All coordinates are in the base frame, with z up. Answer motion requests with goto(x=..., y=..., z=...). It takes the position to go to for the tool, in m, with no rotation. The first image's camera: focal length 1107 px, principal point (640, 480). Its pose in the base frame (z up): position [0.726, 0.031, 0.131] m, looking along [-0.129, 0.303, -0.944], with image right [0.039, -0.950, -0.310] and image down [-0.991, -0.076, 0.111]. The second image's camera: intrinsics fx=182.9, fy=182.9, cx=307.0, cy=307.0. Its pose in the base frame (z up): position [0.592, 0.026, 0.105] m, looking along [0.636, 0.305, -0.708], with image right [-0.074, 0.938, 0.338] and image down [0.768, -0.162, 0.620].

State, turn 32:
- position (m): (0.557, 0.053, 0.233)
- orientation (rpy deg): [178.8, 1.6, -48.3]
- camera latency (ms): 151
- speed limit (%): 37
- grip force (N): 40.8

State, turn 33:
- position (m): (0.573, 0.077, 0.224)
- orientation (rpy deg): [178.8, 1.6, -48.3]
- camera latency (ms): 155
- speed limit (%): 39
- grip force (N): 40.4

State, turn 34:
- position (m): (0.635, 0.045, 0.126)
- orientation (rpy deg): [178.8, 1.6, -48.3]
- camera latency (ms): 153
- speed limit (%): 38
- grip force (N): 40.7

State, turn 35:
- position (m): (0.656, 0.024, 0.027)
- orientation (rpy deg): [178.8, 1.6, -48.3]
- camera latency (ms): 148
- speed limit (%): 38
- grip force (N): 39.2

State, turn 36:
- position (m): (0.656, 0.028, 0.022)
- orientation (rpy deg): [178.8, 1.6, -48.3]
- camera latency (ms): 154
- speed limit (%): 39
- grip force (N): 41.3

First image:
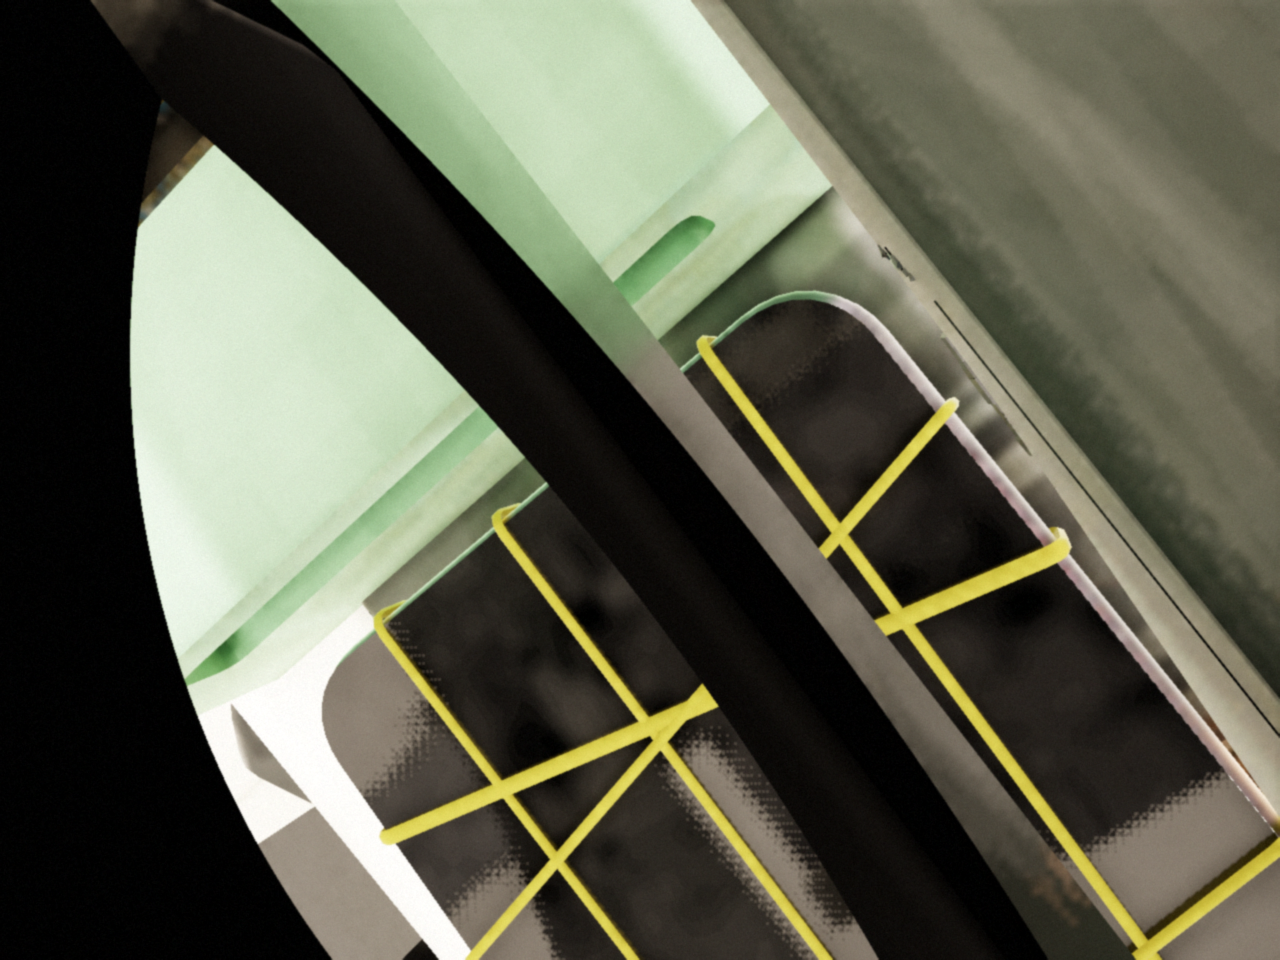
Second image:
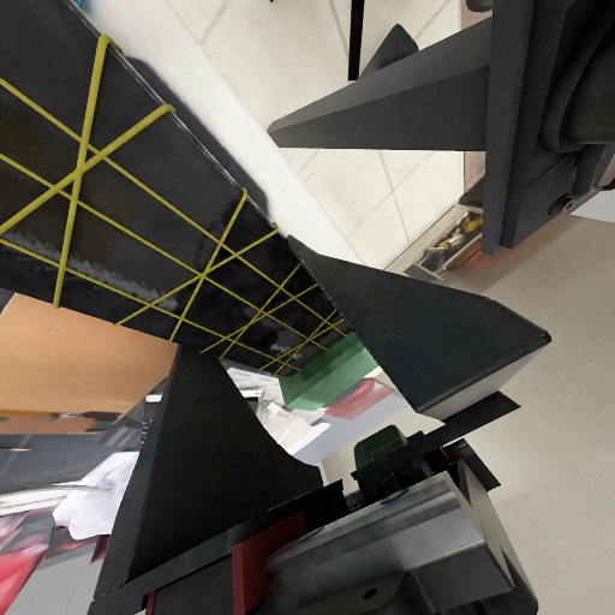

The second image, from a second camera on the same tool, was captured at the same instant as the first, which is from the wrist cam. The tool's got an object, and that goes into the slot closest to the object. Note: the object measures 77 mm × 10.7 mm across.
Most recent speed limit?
39%
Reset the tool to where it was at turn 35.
goto(x=0.656, y=0.024, z=0.027)
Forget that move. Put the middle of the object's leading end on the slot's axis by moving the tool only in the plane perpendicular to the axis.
goto(x=0.651, y=0.033, z=0.026)
